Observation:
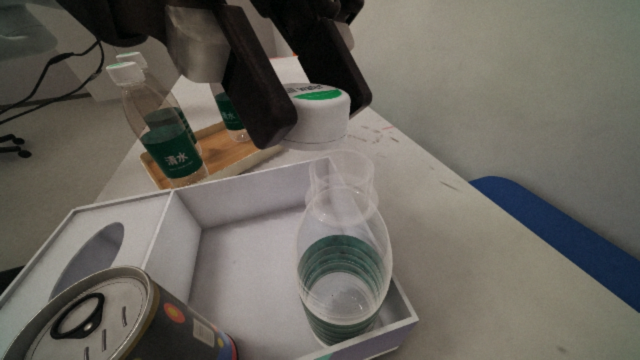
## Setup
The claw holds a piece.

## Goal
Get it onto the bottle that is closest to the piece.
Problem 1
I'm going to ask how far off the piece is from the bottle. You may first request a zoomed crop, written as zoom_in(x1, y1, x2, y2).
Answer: zoom_in(220, 40, 400, 220)
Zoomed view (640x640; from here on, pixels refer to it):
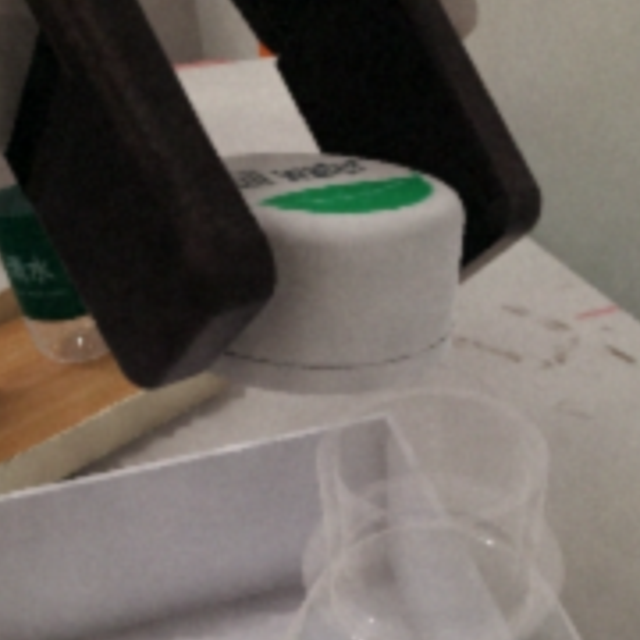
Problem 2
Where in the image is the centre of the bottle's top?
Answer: [431, 449]
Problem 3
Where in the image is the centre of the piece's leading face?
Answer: [311, 330]
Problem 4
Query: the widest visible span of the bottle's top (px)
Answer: 235 px
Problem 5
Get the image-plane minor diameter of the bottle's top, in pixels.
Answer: 144 px
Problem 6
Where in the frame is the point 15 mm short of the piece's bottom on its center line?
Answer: [315, 195]
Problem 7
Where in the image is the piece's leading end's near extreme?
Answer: [307, 396]
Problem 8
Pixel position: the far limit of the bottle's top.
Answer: [421, 385]
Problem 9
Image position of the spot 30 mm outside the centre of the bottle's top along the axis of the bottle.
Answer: [432, 164]
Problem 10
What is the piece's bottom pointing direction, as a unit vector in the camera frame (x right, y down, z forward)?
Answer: [-0.07, 0.81, 0.58]
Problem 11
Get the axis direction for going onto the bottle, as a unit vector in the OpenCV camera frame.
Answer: [0.06, 0.75, 0.66]
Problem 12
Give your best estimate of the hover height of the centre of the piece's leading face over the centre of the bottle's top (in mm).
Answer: 8.2 mm
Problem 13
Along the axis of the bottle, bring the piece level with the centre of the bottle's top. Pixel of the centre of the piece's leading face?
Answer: [317, 389]
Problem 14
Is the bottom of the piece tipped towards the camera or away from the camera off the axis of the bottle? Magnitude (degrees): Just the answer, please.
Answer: Towards, 5.6°
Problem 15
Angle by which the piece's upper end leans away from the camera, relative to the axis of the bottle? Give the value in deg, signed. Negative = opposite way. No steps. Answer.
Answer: 5.6
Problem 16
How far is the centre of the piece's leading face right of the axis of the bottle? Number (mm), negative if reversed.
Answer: -12.8
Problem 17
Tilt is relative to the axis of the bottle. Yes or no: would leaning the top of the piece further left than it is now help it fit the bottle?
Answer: yes
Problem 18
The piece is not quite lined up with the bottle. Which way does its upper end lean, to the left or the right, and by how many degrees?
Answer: To the right, 7.7°
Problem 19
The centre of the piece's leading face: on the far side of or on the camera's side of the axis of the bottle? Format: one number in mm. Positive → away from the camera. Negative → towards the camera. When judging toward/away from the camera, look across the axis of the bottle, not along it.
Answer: 13.4
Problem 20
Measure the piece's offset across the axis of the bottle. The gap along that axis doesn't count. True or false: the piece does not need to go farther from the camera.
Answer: True
